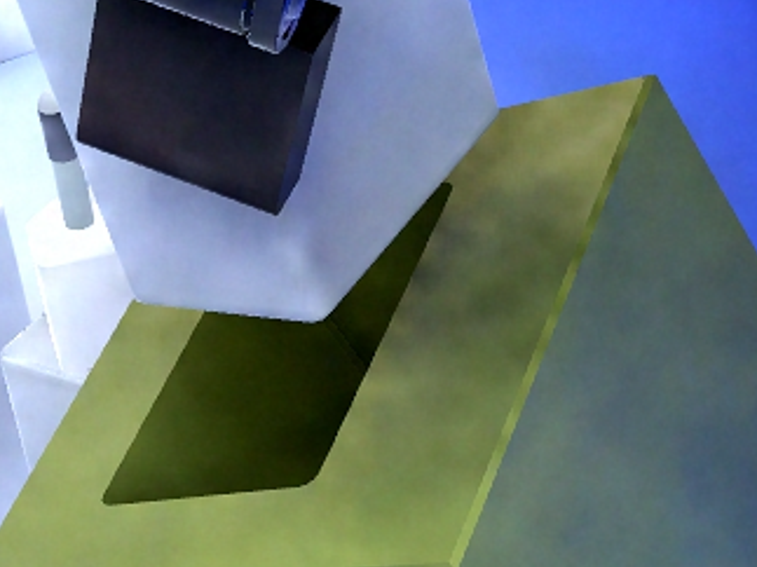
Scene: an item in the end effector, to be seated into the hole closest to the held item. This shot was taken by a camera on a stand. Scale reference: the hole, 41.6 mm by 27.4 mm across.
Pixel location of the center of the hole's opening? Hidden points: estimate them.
(280, 339)
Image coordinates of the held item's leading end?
(322, 208)
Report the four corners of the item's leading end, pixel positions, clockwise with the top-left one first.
(322, 107), (506, 114), (323, 328), (130, 306)
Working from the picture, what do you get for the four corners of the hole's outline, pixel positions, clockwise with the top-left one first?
(253, 220), (457, 179), (313, 485), (96, 506)
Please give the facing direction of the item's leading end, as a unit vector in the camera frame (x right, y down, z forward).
[0.28, 0.81, 0.51]
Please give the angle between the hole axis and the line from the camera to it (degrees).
59
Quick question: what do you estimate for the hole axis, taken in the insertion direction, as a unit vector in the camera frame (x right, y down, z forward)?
[0.52, 0.70, 0.49]
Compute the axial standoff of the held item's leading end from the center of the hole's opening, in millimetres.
9.3
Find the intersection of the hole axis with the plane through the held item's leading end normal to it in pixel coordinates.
(231, 275)
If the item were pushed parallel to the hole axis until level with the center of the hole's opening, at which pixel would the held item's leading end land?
(369, 274)
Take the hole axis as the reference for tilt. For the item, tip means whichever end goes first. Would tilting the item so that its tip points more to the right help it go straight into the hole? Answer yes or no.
yes
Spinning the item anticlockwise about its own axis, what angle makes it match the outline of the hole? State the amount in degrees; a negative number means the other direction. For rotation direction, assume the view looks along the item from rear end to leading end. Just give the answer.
+6
